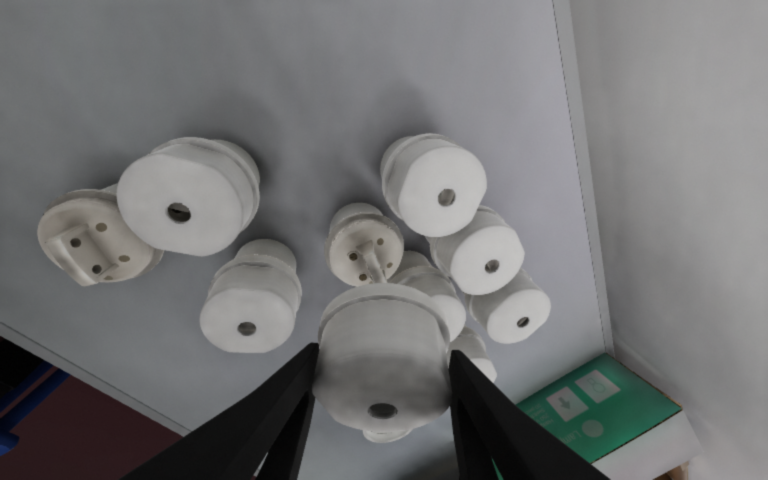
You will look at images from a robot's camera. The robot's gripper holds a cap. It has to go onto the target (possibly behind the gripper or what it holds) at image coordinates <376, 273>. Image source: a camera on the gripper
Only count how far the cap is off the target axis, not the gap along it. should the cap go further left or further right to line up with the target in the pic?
further right
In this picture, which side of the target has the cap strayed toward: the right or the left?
It has strayed toward the left.
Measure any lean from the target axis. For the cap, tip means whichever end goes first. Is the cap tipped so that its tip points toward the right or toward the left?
Its tip points toward the right.
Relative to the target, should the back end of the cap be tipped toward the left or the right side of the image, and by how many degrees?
Toward the right side, 13 degrees
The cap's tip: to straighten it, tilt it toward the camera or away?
Away, by 3°.
